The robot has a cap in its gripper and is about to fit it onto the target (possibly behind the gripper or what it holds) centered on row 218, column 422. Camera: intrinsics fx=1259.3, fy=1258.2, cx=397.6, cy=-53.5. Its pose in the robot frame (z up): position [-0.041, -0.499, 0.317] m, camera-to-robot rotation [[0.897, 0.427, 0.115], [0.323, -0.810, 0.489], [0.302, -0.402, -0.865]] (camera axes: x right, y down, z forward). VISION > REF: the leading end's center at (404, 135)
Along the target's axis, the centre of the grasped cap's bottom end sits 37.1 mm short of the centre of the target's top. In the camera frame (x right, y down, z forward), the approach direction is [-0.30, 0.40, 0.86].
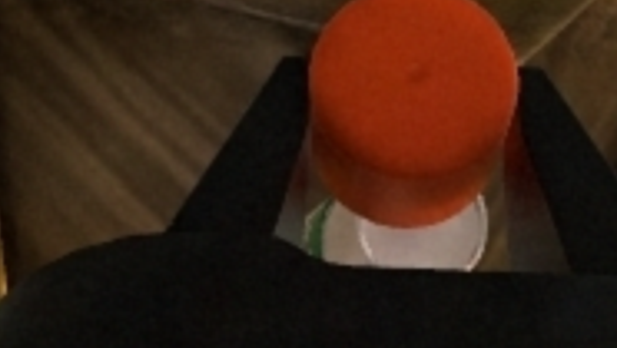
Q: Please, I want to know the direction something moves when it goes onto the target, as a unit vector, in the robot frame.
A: [0.00, 0.00, -1.00]

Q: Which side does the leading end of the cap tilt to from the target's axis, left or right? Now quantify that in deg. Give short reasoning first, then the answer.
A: Leading end at (404, 135)
20 mm back along its center line: (413, 82)
If it were straight, that would be at (454, 91)
The difference has a component of 39.9 px left
At about 7.74 px/mm, that's 39.9 / 7.74 = 5.2 mm
Its back end leans asin(5.2 / 20) = 15° that way, so its leading end points right
Answer: 15° right

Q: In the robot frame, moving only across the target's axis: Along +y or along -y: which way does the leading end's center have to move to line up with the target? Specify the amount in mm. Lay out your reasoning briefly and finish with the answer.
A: Move right ≈ 15.0 mm, along [0.94, 0.34, 0.00]
Move toward the bottom of the picture ≈ 2.4 mm, along [0.34, -0.94, 0.00]
y: 15.0 × 0.34 + 2.4 × -0.94 = 2.8 mm
Answer: 2.8 mm +y

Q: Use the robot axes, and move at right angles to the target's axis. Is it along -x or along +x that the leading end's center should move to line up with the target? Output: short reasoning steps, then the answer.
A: Move right ≈ 15.0 mm, along [0.94, 0.34, 0.00]
Move toward the bottom of the picture ≈ 2.4 mm, along [0.34, -0.94, 0.00]
x: 15.0 × 0.94 + 2.4 × 0.34 = 14.9 mm
Answer: +x

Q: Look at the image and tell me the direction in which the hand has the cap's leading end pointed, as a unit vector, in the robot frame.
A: [0.26, 0.05, -0.97]

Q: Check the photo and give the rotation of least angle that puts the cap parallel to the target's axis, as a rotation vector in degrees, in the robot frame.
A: [-3, 15, 0]

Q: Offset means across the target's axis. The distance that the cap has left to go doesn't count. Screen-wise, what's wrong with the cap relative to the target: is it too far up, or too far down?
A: It's too far up on the screen.

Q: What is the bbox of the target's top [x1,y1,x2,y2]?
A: [355, 151, 487, 289]

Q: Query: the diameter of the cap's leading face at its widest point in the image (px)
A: 189

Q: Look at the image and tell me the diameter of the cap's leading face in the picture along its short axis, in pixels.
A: 180

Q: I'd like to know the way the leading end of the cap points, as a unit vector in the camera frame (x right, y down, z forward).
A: [-0.05, 0.46, 0.89]

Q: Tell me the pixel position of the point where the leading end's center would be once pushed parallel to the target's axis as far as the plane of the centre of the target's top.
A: (334, 197)
